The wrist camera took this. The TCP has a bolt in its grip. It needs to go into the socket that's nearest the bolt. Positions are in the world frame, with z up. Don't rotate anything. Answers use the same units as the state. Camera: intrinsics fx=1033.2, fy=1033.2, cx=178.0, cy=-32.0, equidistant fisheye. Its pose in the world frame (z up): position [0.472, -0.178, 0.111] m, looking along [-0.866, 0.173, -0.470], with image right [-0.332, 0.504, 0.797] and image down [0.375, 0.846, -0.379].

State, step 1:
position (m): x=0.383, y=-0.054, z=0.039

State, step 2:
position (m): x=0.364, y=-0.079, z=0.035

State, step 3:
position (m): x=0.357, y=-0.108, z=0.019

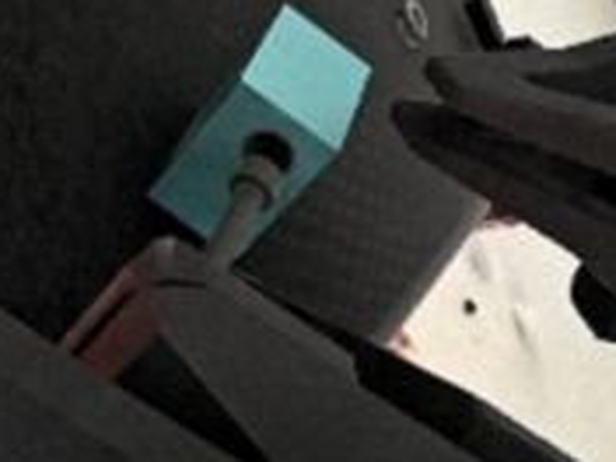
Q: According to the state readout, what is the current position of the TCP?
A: x=0.357, y=-0.108, z=0.019
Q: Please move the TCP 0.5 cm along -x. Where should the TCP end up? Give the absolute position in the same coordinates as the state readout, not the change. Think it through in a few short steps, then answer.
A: Now at x=0.357, y=-0.108, z=0.019
Move by x=-0.005, y=0.000, z=0.000
x: 0.357 - 0.005 = 0.352
y: -0.108 + 0.000 = -0.108
z: 0.019 + 0.000 = 0.019
=> x=0.352, y=-0.108, z=0.019
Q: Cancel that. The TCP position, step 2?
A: x=0.364, y=-0.079, z=0.035
